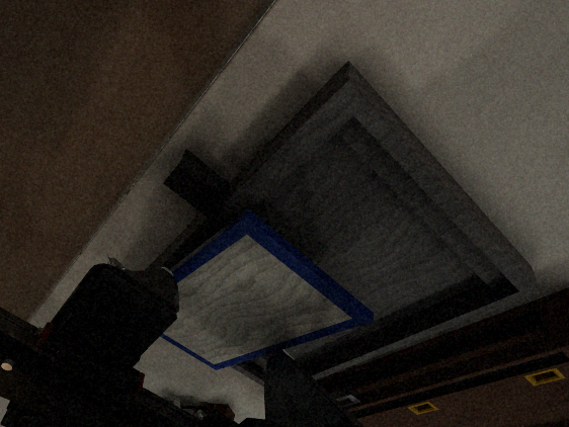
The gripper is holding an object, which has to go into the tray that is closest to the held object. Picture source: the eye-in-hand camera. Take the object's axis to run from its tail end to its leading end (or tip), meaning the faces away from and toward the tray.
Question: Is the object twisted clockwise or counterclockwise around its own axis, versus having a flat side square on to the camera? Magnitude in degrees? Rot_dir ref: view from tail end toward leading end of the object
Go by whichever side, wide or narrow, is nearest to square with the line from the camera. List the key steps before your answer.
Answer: Across its leading end, its midline runs from [170, 268] to [280, 343]
Square to the camera, that would run from [161, 284] to [296, 332]
So it's rolled about 27° clockwise
Answer: 27° clockwise
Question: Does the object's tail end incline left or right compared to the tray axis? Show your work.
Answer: Leading end at [228, 308]
10 mm back along its center line: [223, 324]
If it were straight, that would be at [225, 323]
The difference has a component of 2.0 px left
At about 2.04 px/mm, that's 2.0 / 2.04 = 1.0 mm
Its tail end leans asin(1.0 / 10) = 6° that way, so its leading end points right
Answer: left
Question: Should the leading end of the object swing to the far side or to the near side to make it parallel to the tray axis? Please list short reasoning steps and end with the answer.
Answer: If it were straight, the object would be seen about 50° from end-on
It's seen about 58° from end-on
Its tail end leans 58 - 50 = 8° to the far side, so its leading end points to the near side
Answer: far side
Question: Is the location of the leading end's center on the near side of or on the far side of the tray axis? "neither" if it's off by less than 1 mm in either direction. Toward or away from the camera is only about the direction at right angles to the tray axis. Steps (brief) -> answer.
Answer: Leading end at [228, 308], tray at [302, 300]
Gap along the axis ≈ 10.3 mm
Pushed straight in, it lands at [232, 293]
Its miss has a component of 5.2 px to the far side
Scale that way ≈ 1.32 px/mm
Offset = 5.2 / 1.32 = 3.9 mm
Answer: far side
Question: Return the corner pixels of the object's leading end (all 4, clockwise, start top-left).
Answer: [122, 305], [248, 207], [374, 312], [218, 364]
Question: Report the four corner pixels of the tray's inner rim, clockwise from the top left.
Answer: [141, 307], [353, 114], [521, 291], [278, 390]
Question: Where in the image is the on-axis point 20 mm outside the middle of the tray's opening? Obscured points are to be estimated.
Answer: [299, 331]
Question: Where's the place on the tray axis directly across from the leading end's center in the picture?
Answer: [300, 316]
